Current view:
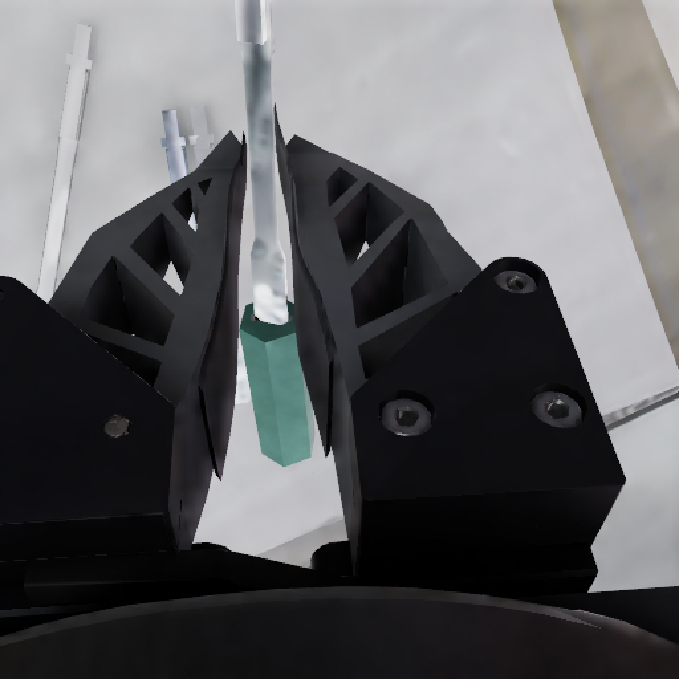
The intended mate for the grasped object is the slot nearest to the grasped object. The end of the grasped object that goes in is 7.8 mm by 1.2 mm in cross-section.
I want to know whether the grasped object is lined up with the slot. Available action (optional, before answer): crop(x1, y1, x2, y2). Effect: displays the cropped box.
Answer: crop(200, 190, 380, 370)
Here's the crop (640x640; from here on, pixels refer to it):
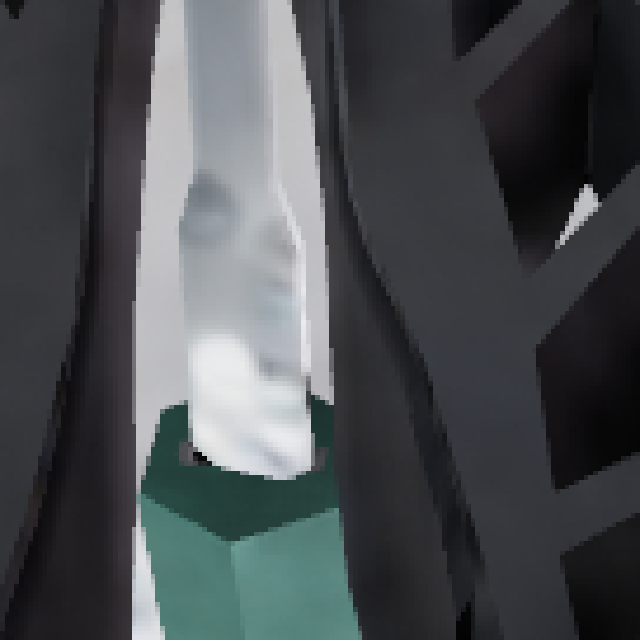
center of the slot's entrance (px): (251, 456)
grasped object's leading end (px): (252, 469)
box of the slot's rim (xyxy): [189, 442, 316, 469]
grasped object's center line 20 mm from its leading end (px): (238, 227)
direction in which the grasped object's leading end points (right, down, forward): [-0.02, 0.70, 0.71]
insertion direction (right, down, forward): [0.03, 0.68, 0.73]
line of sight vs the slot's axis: 45.2 degrees
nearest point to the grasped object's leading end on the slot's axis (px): (247, 422)
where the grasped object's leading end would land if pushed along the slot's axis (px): (256, 503)
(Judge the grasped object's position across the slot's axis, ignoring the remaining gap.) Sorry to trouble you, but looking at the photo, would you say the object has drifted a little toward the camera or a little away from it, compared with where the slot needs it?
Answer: toward
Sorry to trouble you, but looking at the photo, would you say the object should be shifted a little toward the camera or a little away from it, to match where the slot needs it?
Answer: away
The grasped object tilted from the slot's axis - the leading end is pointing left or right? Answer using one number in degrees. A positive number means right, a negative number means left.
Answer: -3.4
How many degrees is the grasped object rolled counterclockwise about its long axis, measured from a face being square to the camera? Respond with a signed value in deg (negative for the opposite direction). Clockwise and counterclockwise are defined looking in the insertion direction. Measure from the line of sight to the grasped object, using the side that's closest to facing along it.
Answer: -21.8
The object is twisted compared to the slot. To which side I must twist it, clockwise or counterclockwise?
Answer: Counterclockwise
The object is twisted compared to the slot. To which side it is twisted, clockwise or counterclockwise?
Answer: Clockwise
